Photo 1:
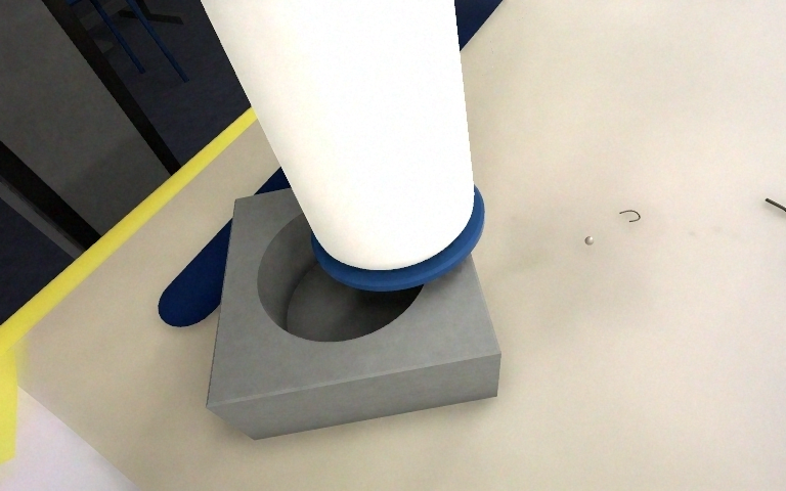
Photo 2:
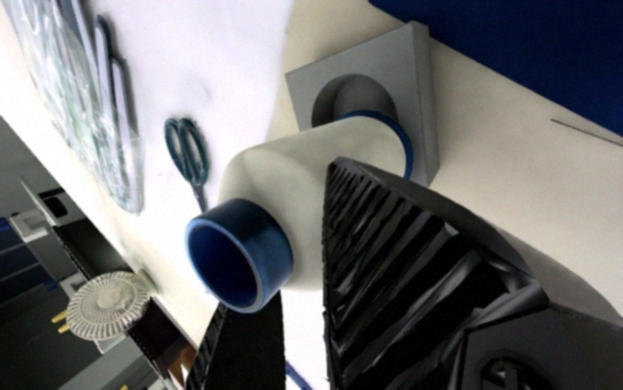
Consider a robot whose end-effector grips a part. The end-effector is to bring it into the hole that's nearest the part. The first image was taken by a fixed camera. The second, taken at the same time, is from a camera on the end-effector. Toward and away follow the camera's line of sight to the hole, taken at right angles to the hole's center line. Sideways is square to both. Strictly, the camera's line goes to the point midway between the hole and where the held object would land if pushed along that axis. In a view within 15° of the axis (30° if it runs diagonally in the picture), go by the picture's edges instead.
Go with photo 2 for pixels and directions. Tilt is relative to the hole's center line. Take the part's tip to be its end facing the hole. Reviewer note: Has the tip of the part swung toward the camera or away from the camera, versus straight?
The tip has swung 6° away from the camera.
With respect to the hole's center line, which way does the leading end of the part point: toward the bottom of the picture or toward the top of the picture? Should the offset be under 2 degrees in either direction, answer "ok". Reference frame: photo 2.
ok
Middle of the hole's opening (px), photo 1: (342, 260)
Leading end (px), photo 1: (396, 222)
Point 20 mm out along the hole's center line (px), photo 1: (326, 221)
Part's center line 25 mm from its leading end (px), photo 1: (379, 162)
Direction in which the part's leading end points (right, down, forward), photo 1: [0.21, 0.68, 0.71]
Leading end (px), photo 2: (363, 159)
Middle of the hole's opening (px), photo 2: (350, 126)
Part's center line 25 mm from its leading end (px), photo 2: (348, 170)
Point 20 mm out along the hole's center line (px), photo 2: (334, 133)
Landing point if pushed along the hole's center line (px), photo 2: (367, 156)
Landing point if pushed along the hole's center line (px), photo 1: (399, 232)
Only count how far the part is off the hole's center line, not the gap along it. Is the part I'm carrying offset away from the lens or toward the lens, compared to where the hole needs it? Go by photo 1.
It's offset away from the lens.
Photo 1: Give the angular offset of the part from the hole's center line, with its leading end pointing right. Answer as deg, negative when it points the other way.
2
